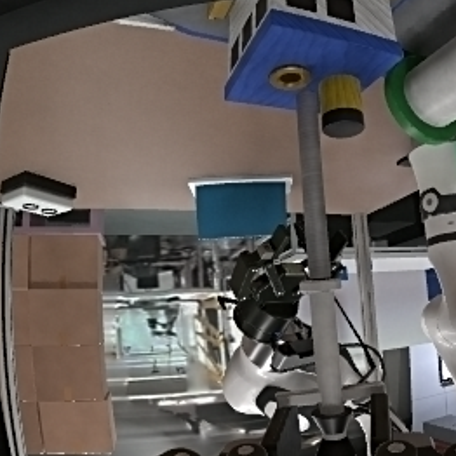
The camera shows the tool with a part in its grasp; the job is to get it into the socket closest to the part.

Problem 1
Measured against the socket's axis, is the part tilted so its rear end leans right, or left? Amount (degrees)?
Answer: 0°
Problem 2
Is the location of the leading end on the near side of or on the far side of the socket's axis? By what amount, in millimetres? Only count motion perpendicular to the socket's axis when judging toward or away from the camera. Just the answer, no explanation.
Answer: 0.2 mm to the far side
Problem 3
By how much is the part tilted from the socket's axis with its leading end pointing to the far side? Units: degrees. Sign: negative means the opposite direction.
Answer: -6
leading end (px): (305, 90)
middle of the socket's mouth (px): (290, 79)
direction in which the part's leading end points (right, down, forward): [-0.09, -0.99, 0.08]
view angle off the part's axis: 67°
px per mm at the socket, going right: 2.6
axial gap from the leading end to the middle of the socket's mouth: 5.4 mm
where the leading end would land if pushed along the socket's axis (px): (305, 79)
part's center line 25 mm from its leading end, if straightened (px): (309, 150)
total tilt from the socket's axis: 6°
